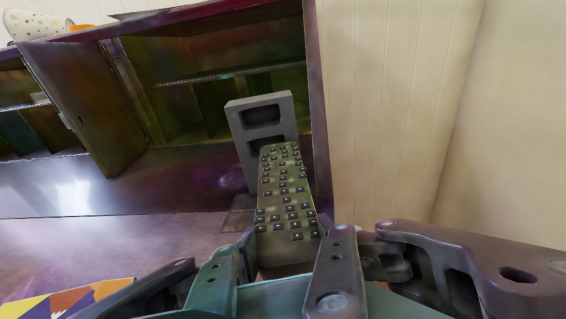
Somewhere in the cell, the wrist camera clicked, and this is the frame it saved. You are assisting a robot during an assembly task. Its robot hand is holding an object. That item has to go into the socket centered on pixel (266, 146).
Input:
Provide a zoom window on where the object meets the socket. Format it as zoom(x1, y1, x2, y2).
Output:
zoom(190, 110, 350, 270)
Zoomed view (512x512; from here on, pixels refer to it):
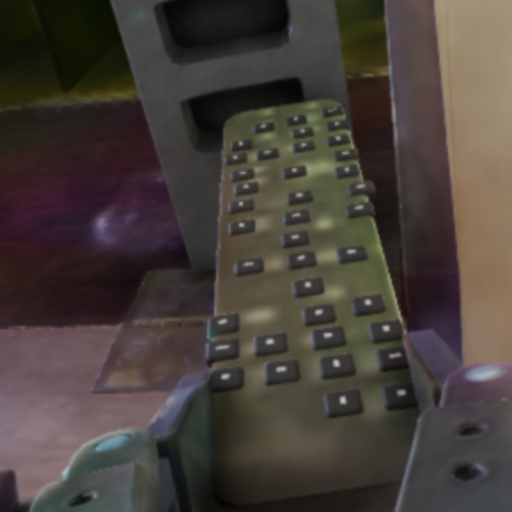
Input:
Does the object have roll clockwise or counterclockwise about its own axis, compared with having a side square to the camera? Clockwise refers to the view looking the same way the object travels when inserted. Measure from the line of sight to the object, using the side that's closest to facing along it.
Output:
Counterclockwise
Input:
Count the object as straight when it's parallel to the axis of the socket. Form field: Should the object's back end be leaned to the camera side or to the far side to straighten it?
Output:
The back end should be leaned 3° to the camera side.
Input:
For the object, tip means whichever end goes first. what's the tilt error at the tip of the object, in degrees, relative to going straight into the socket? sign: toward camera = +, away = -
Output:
+3°
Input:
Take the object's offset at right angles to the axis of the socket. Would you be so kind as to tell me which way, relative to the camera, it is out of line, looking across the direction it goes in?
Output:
Toward the camera
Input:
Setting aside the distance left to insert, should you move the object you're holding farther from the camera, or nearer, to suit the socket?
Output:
Farther
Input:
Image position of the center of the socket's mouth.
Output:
[245, 116]
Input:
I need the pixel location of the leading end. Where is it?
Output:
[285, 126]
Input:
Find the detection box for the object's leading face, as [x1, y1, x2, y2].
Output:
[235, 98, 334, 152]
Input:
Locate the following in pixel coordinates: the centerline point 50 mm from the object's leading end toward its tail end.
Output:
[294, 208]
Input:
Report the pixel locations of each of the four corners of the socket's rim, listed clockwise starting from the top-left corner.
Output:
[178, 98], [300, 76], [310, 134], [193, 155]
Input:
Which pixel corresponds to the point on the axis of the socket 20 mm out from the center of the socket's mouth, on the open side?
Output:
[245, 141]
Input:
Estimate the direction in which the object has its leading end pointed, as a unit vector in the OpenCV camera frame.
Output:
[-0.07, -0.52, 0.85]
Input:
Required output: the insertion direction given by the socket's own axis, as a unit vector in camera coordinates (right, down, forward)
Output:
[-0.06, -0.47, 0.88]
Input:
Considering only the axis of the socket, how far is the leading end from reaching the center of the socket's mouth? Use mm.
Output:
12.5 mm
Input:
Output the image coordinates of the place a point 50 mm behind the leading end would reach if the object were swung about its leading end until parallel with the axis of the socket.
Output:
[293, 200]
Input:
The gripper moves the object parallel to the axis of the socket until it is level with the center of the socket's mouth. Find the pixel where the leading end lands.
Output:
[284, 111]
